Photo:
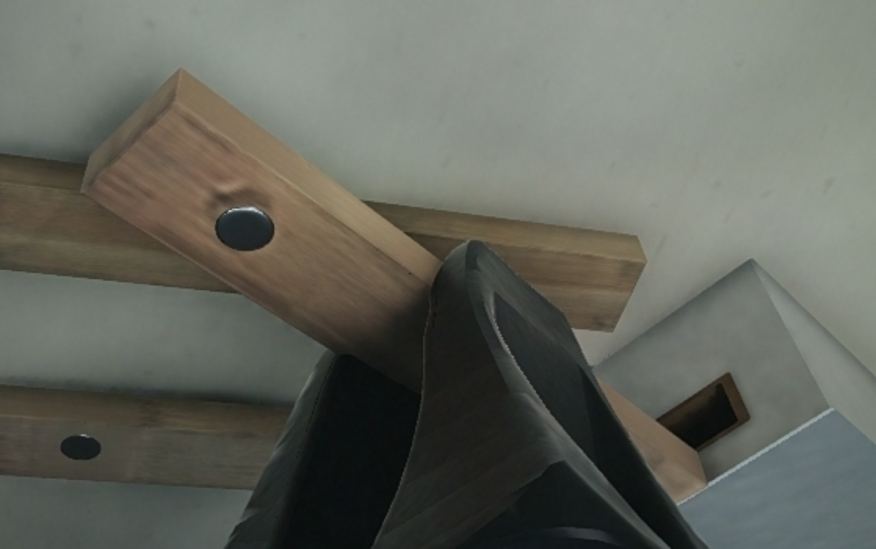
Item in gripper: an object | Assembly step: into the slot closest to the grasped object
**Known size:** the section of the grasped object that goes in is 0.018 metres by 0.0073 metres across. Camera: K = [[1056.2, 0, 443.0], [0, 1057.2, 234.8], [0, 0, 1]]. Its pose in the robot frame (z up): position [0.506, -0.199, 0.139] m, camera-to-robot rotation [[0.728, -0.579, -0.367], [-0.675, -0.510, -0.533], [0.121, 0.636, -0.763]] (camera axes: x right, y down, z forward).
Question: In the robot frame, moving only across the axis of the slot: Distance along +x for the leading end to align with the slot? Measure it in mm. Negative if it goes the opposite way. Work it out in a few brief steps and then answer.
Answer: Move down in the image ≈ -11.0 mm, along [-0.87, 0.00, 0.49]
Move farther from the camera ≈ 4.0 mm, along [-0.49, 0.00, -0.87]
x: -11.0 × -0.87 + 4.0 × -0.49 = 7.6 mm
Final answer: +7.6

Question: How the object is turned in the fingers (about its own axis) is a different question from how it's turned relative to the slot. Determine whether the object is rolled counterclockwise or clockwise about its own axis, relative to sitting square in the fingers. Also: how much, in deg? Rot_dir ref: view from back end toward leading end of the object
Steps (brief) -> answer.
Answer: Across its leading end, its midline runs from [618, 516] to [703, 468]
Square in the fingers, that would run from [618, 516] to [703, 468]
So it's rolled about 0°
Final answer: 0°

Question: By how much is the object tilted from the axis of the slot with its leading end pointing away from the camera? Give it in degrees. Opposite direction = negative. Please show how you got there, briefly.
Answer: If it were straight, the object would be seen about 41° from end-on
It's seen about 41° from end-on
Its back end leans 41 - 41 = 0°
Final answer: 0

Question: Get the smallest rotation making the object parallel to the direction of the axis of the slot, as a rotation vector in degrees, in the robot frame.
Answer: [0, 0, 0]

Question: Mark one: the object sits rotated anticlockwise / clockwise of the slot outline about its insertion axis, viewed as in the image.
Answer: clockwise

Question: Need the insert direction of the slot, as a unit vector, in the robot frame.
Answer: [0.00, -1.00, 0.00]

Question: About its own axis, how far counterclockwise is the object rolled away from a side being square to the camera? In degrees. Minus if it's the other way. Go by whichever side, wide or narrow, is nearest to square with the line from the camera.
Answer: -34

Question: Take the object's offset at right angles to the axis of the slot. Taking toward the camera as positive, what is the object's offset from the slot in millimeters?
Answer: 4.0 mm

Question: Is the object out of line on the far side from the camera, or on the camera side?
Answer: On the camera side, 4.0 mm.
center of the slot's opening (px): [683, 431]
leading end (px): [660, 493]
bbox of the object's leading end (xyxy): [613, 450, 709, 534]
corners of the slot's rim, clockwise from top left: [631, 440], [720, 382], [738, 421], [645, 480]
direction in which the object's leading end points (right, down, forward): [0.68, 0.51, 0.53]

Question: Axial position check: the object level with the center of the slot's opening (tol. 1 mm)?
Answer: yes
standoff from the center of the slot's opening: 0.7 mm
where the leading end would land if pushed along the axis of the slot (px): [662, 494]
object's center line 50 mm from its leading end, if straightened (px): [464, 361]
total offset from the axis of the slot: 11.7 mm
